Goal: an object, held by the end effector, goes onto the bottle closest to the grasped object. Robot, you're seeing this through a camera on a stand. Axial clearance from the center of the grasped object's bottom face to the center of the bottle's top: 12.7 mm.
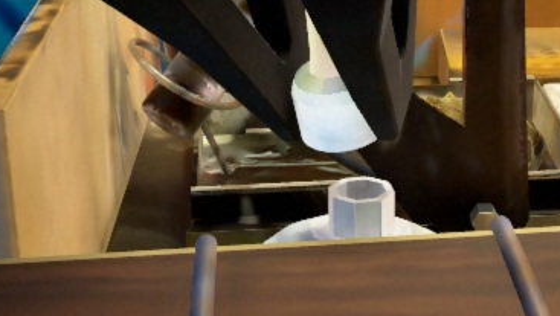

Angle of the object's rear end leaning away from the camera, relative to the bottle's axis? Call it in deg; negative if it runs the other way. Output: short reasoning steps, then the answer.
If it were straight, the object would be seen about 69° from end-on
It's seen about 58° from end-on
Its rear end leans 69 - 58 = 11° towards the camera, so its leading end points away from the camera
=> -11
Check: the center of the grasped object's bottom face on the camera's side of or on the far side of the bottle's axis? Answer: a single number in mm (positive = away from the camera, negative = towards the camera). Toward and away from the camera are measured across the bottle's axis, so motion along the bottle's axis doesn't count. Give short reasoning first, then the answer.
Leading end at (345, 126), bottle at (361, 189)
Gap along the axis ≈ 12.7 mm
Pushed straight on, it lands at (346, 190)
Its miss has a component of 0.9 px towards the camera
Scale that way ≈ 2.19 px/mm
Offset = 0.9 / 2.19 = 0.4 mm
=> -0.4
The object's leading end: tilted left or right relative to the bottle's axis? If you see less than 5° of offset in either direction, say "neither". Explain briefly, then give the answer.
Leading end at (345, 126)
10 mm back along its center line: (335, 79)
If it were straight, that would be at (345, 74)
The difference has a component of 9.5 px left
At about 5.6 px/mm, that's 9.5 / 5.6 = 1.7 mm
Its rear end leans asin(1.7 / 10) = 10° that way, so its leading end points right
=> right
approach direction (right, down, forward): [0.00, 0.92, 0.40]
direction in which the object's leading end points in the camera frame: [0.16, 0.81, 0.56]
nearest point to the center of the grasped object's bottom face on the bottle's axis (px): (361, 125)
